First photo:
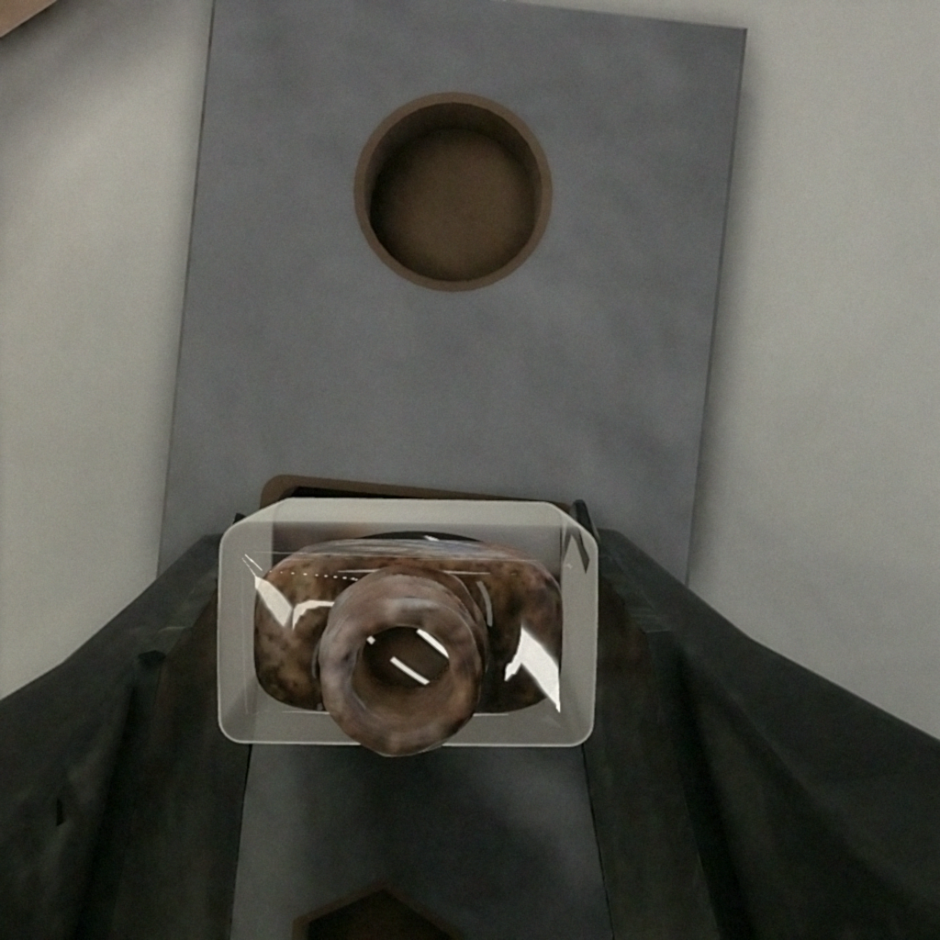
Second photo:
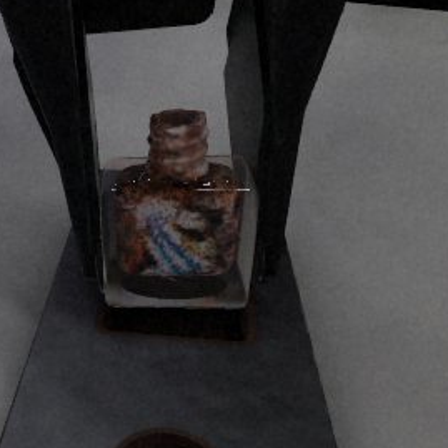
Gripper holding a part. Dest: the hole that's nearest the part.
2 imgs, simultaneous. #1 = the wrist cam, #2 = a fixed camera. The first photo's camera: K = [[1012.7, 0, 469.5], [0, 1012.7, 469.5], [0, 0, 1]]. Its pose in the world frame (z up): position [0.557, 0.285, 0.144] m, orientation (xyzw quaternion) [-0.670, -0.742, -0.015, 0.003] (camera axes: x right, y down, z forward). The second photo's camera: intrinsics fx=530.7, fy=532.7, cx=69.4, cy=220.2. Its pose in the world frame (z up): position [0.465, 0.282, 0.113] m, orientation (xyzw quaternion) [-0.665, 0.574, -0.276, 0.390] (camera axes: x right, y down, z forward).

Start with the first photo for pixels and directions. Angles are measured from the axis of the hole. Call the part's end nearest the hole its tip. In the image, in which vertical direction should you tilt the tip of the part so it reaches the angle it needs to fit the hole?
Down

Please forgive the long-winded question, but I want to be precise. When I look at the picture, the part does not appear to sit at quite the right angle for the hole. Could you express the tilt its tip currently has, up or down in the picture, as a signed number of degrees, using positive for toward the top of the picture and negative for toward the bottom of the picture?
+2°

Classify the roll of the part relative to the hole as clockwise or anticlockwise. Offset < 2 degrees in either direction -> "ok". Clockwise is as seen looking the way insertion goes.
Anticlockwise

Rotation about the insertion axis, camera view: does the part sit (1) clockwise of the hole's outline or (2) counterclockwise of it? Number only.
2

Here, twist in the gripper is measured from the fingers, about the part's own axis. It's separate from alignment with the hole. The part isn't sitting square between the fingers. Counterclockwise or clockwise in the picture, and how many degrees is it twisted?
Clockwise, 2°

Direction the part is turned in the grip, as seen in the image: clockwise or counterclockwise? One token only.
clockwise

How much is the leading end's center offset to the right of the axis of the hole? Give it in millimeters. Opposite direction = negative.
0.8

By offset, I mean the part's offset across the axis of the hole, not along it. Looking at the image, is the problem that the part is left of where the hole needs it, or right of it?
It's right of it.

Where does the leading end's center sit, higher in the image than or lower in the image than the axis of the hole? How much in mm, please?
Higher, 1.6 mm

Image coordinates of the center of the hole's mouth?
(413, 586)

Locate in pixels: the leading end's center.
(417, 582)

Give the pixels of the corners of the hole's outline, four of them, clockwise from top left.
(277, 483), (565, 512), (547, 688), (260, 660)

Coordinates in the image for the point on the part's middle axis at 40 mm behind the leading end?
(403, 661)

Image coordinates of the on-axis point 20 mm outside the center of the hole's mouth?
(407, 610)

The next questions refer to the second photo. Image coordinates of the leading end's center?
(173, 285)

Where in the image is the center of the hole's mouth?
(174, 305)

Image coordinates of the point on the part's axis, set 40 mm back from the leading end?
(177, 140)

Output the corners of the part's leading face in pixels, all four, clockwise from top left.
(108, 262), (235, 262), (248, 312), (104, 310)

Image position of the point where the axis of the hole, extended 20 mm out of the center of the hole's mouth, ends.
(177, 244)

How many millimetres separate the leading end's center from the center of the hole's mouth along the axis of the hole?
8.3 mm

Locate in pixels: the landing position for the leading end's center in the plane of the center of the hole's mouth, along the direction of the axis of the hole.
(172, 309)

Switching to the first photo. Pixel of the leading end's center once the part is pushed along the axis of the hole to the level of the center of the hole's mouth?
(419, 574)

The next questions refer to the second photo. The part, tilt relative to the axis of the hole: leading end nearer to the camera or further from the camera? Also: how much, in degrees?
Nearer, 2 degrees

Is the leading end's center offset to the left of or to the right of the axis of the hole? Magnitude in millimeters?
Left, 0.6 mm
